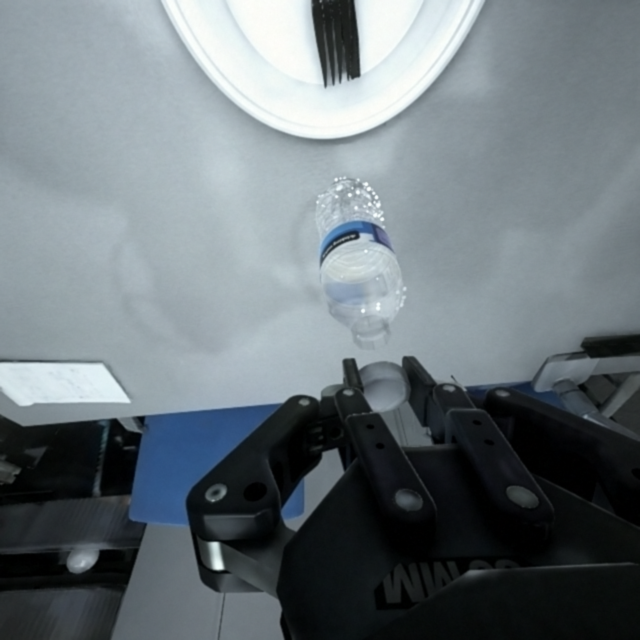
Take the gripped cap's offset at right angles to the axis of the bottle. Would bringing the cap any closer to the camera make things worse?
Yes
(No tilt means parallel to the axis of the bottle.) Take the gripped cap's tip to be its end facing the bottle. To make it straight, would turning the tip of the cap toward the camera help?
Yes
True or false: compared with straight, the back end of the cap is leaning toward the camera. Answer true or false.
true
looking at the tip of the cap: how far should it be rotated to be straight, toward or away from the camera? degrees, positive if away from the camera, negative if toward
-6.3°
